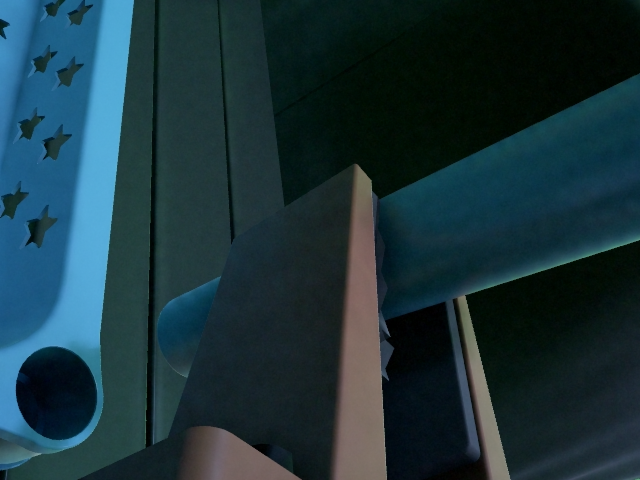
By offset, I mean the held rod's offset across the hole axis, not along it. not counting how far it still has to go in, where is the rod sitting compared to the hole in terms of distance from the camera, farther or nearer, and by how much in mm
farther, 13 mm

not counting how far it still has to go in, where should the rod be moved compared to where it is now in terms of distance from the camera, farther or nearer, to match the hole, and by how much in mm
nearer, 13 mm

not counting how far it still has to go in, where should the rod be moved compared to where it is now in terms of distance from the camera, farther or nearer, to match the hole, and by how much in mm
nearer, 13 mm

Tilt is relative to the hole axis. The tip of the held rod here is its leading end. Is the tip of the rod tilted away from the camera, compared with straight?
Yes

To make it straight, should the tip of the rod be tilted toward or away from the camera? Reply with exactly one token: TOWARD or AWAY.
TOWARD
